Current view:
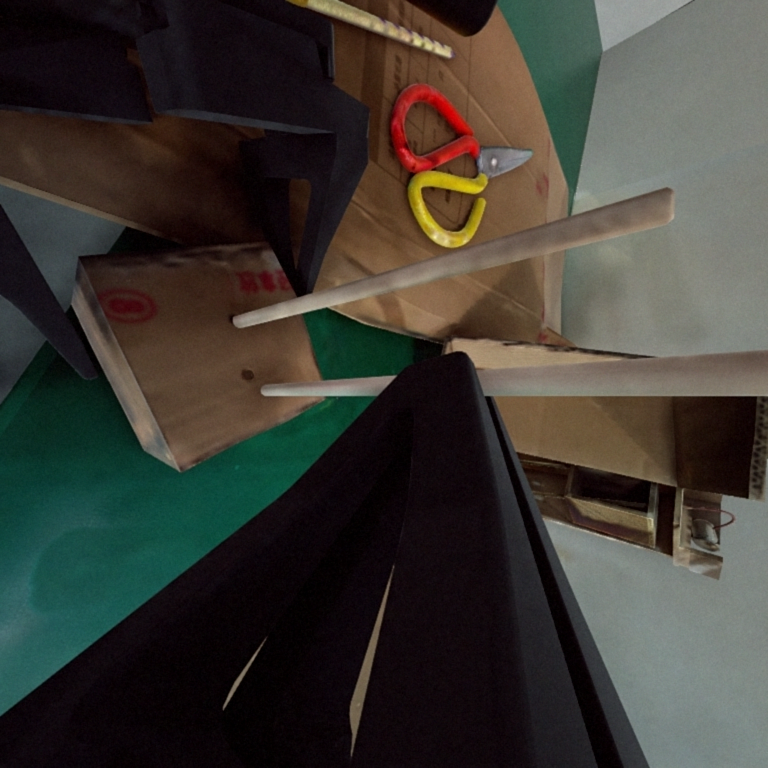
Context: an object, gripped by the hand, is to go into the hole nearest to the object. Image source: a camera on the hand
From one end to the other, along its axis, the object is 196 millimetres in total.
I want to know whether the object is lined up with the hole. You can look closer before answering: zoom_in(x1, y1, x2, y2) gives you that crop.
zoom_in(210, 340, 310, 440)
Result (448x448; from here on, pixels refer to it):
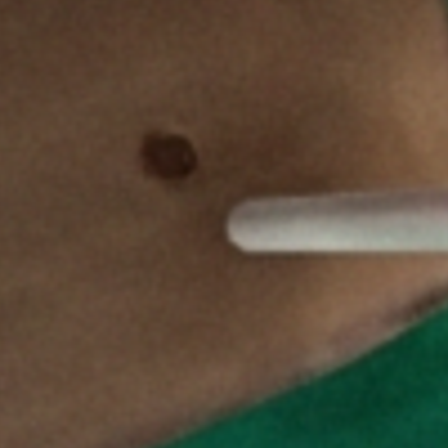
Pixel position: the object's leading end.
(249, 225)
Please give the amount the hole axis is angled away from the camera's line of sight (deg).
22 degrees
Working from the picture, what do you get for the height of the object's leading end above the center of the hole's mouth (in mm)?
3.1 mm
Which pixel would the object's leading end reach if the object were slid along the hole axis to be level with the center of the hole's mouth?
(235, 224)
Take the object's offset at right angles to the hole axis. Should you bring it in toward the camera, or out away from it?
In toward the camera
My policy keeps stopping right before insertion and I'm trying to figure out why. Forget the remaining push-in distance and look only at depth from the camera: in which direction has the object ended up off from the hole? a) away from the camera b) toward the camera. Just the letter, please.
a
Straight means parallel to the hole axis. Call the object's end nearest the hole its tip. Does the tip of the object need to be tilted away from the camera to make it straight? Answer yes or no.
no
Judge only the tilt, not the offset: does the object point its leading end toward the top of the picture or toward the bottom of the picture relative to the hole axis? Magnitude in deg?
Down, 2 degrees
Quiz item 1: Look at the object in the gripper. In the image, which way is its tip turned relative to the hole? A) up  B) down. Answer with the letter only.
B
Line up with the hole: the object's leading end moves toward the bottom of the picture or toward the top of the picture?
Up
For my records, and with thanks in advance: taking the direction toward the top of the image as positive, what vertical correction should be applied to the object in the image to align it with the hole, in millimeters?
+6.3 mm
